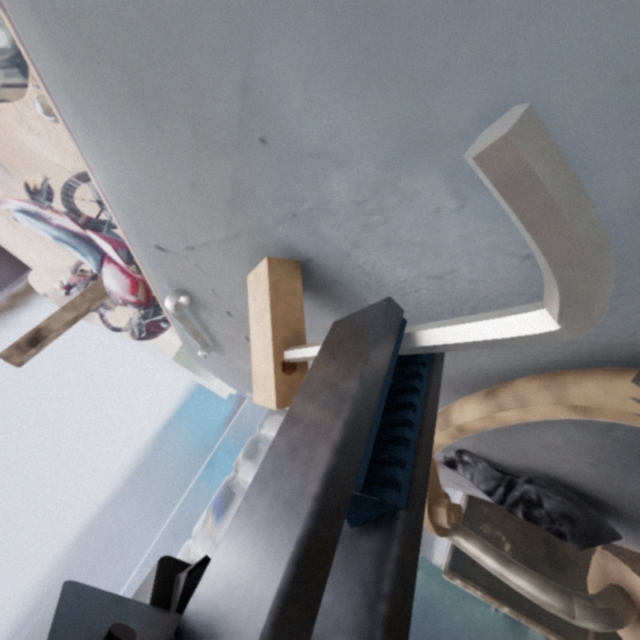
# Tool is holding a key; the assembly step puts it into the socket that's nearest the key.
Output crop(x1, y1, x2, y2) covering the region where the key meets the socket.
crop(230, 310, 330, 410)
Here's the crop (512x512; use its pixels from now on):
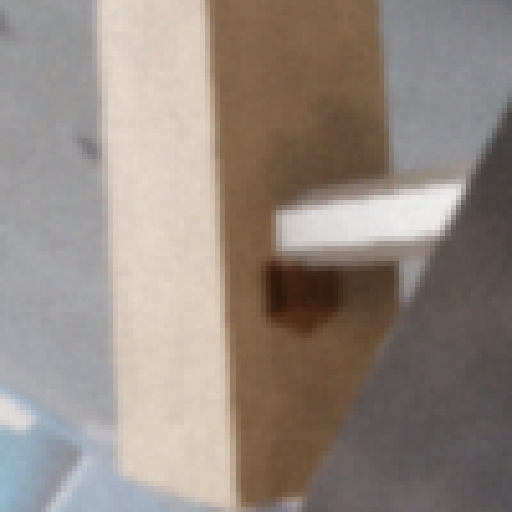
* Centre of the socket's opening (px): (303, 288)
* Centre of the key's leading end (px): (307, 229)
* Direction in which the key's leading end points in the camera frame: [-0.50, 0.17, 0.85]
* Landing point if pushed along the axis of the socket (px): (293, 231)
